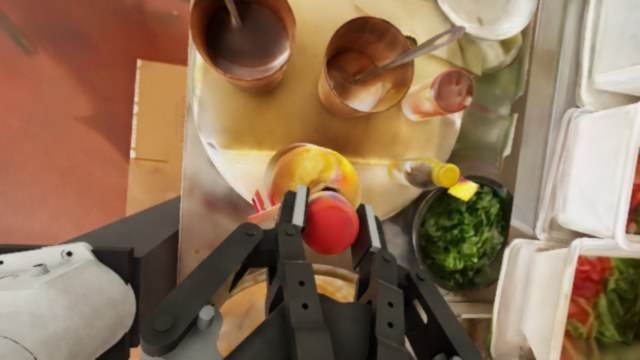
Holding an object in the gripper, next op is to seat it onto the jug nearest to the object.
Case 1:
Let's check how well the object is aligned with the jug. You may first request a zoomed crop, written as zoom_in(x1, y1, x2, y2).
zoom_in(280, 150, 380, 250)
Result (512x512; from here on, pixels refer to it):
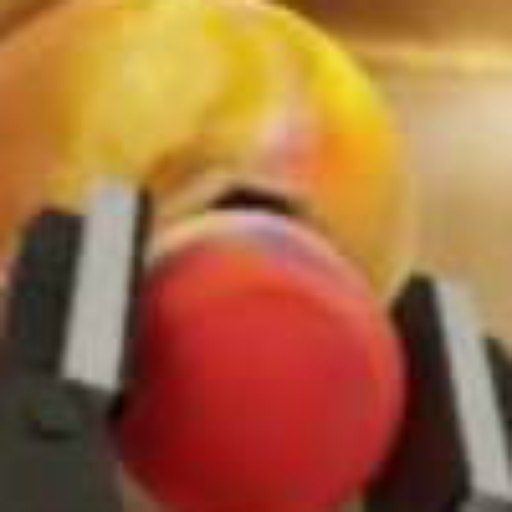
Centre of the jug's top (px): (251,274)
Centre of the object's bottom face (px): (231,341)
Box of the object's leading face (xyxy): [94, 207, 366, 469]
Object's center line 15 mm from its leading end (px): (250,382)
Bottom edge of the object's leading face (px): (229,470)
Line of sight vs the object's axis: 21 degrees
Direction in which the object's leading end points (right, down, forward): [-0.13, -0.20, 0.97]
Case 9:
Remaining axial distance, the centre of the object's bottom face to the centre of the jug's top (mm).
Can't tell exactly from nearly end-on: roughly 32 to 55 mm. A look from the side would settle it.
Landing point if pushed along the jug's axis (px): (189,293)
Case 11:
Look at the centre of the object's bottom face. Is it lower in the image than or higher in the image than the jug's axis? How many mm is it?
3 mm lower
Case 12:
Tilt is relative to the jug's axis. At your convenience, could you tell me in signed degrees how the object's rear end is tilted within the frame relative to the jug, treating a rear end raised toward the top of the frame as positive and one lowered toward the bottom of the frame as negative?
-7°
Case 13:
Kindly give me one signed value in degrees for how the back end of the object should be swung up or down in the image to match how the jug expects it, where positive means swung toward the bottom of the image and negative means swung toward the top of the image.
-7°
